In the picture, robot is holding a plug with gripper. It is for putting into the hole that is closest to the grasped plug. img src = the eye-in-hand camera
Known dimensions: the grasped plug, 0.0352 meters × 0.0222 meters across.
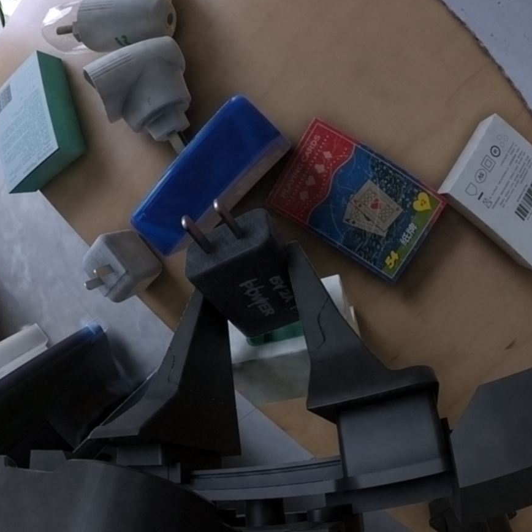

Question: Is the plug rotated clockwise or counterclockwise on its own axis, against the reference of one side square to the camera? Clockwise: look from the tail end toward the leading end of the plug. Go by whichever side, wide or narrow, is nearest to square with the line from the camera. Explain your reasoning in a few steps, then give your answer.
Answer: Across its leading end, its midline runs from [243, 323] to [314, 295]
Square to the camera, that would run from [246, 334] to [308, 285]
So it's rolled about 23° clockwise
=> Clockwise
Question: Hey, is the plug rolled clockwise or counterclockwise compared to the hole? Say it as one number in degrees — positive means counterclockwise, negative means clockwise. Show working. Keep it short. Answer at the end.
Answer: Across its leading end, its midline runs from [243, 323] to [314, 295]
Matched to the hole, that would run from [243, 320] to [315, 298]
So it's rolled about 5° counterclockwise
=> 5
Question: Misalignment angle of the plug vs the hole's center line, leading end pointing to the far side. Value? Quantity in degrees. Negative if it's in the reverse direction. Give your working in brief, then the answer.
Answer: If it were straight, the plug would be seen about 48° from end-on
It's seen about 43° from end-on
Its tail end leans 48 - 43 = 5° to the near side, so its leading end points to the far side
=> 5
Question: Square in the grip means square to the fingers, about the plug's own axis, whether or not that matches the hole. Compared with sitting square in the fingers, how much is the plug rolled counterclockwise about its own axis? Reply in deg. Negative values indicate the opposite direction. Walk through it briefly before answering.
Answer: Across its leading end, its midline runs from [243, 323] to [314, 295]
Square in the fingers, that would run from [243, 320] to [315, 298]
So it's rolled about 5° counterclockwise
=> 5
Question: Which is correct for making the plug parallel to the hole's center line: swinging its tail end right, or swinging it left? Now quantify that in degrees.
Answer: Right, 7 degrees
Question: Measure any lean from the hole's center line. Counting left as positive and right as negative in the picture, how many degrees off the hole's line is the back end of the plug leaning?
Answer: 7°
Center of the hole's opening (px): [286, 317]
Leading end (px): [277, 309]
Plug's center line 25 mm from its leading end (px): [251, 275]
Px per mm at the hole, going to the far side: 1.5
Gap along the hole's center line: 7.2 mm
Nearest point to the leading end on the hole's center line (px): [281, 307]
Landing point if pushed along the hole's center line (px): [283, 320]
